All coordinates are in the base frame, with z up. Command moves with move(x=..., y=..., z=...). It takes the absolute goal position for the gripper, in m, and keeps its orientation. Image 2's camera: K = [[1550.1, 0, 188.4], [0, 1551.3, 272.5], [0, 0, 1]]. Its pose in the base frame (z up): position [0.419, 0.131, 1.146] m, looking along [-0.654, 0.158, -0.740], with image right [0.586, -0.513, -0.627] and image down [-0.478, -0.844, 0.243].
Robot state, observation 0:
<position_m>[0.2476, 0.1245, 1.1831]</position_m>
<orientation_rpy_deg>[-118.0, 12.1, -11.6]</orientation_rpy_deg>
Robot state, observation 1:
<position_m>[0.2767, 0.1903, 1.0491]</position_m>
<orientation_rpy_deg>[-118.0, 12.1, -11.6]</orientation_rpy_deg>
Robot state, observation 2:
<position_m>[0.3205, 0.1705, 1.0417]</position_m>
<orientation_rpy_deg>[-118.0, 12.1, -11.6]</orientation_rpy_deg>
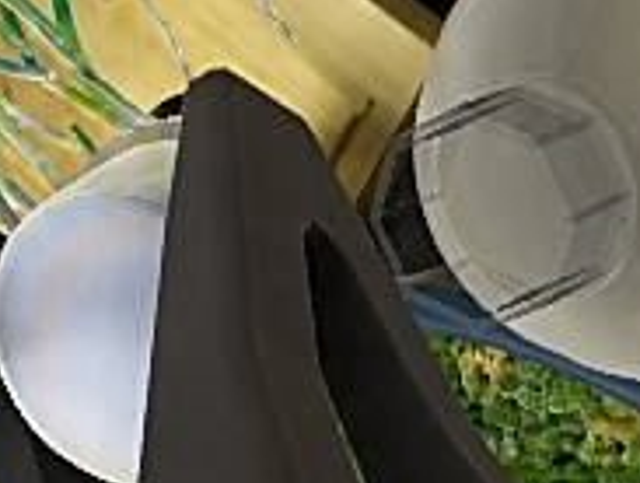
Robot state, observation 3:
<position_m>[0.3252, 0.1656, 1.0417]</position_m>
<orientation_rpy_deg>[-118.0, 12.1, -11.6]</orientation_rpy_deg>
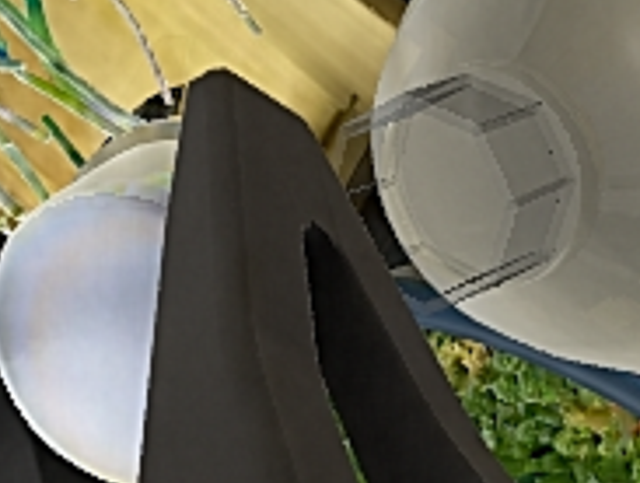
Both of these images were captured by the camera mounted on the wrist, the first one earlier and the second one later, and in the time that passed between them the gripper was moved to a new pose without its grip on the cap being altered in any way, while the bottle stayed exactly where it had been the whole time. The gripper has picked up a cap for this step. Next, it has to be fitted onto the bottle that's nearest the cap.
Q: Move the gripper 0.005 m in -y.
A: move(x=0.3252, y=0.1606, z=1.0417)
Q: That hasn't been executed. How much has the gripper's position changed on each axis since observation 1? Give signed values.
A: [0.0485, -0.0247, -0.0074]
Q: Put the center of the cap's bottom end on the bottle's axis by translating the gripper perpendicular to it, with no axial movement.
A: move(x=0.3281, y=0.1638, z=1.0417)
